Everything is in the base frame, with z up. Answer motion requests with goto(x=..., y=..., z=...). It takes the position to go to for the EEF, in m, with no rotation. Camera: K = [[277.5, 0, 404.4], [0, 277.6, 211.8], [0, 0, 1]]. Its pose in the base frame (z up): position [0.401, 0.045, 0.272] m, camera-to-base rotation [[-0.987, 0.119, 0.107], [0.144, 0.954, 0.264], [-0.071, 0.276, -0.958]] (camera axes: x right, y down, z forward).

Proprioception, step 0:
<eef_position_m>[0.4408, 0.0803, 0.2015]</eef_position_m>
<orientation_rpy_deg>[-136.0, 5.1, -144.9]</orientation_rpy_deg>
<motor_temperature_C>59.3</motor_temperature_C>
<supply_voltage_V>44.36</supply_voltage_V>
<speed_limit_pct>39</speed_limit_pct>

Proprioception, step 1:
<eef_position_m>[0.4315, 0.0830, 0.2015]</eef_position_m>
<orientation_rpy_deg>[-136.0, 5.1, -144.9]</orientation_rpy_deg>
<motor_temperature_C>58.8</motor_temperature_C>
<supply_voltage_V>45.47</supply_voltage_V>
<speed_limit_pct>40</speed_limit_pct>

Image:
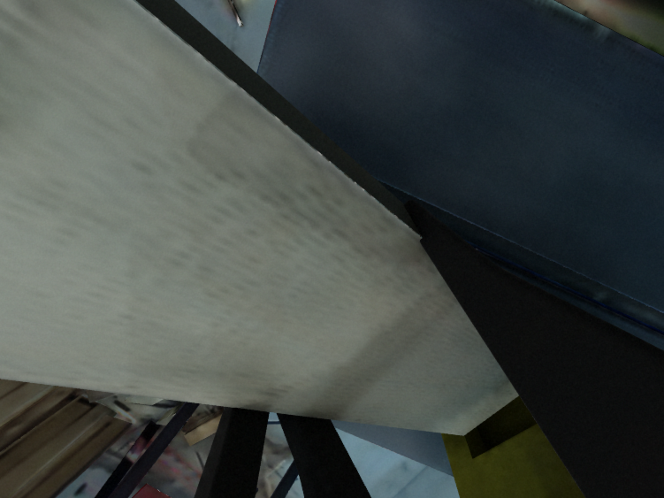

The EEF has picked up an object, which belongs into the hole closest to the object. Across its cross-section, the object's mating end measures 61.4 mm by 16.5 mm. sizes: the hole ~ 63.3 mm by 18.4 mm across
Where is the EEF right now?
[0.4315, 0.0830, 0.2015]
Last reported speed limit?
40%
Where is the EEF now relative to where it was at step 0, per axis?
[-0.0093, 0.0027, 0.0000]
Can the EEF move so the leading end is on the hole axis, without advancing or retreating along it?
goto(x=0.4295, y=0.0865, z=0.2098)
